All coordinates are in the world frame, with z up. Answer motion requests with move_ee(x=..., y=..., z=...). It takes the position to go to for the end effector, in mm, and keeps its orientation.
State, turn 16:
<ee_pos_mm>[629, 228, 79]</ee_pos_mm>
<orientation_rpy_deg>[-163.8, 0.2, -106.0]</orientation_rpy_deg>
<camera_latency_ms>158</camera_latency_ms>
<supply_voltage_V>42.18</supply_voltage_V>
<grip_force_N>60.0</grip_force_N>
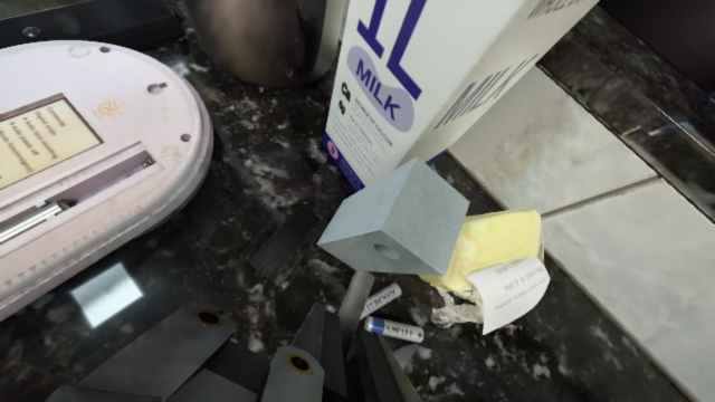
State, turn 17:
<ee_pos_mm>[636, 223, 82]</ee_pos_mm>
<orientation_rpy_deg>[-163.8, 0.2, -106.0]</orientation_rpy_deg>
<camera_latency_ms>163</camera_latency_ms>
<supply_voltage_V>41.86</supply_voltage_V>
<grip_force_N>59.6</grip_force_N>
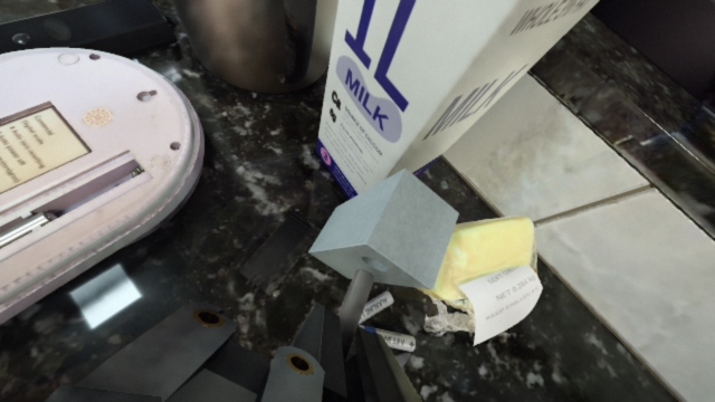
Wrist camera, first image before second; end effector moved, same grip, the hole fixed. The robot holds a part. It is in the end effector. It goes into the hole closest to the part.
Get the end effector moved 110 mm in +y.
move_ee(x=636, y=333, z=82)
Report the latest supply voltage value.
41.86 V
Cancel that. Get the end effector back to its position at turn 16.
move_ee(x=629, y=228, z=79)
